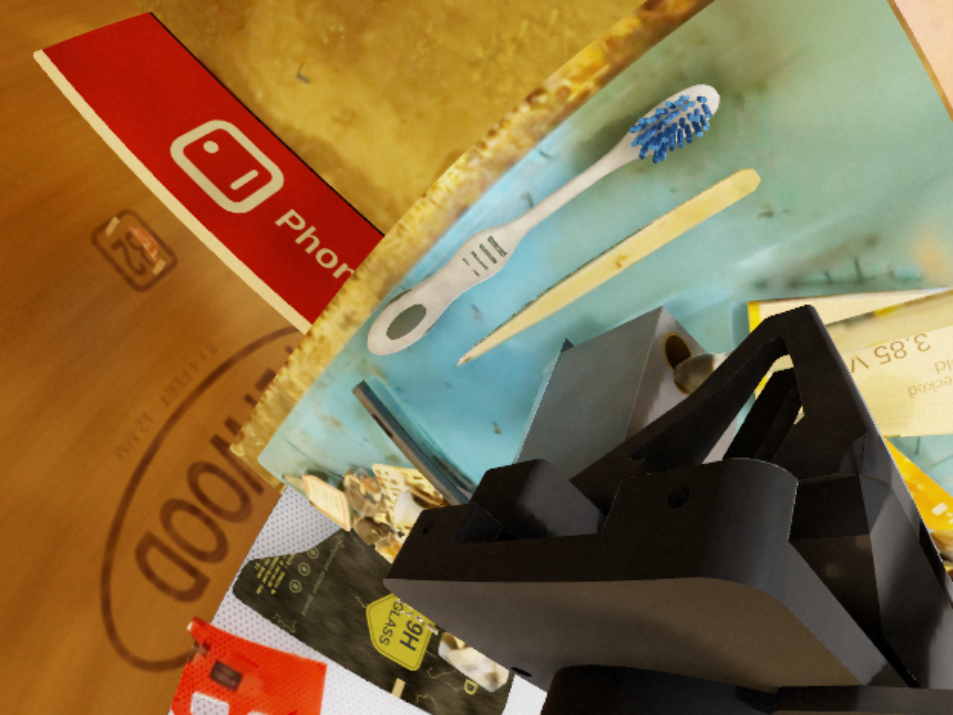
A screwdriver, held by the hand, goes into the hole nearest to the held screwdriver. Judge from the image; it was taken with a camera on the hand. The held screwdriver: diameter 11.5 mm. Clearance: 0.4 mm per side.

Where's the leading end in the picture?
[683, 379]

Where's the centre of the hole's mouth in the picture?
[678, 355]

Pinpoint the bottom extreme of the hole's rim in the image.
[686, 375]

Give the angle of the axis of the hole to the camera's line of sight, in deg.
57

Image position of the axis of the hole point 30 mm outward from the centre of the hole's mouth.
[766, 321]

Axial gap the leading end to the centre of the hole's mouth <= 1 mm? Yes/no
Yes

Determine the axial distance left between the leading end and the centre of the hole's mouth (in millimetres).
0.7

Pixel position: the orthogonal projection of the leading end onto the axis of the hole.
[680, 354]

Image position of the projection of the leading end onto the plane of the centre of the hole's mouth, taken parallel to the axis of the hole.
[681, 380]

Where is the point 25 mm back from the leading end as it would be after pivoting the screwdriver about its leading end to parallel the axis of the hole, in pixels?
[756, 353]

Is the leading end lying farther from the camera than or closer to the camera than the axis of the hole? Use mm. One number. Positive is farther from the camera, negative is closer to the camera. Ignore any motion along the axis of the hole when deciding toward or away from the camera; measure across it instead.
-3.5

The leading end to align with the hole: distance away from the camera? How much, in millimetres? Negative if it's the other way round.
3.5

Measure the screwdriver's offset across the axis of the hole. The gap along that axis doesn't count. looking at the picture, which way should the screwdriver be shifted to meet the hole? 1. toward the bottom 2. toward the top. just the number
2

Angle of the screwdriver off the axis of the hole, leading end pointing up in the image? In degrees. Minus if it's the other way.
4

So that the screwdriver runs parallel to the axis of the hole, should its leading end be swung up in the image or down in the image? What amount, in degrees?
4° down
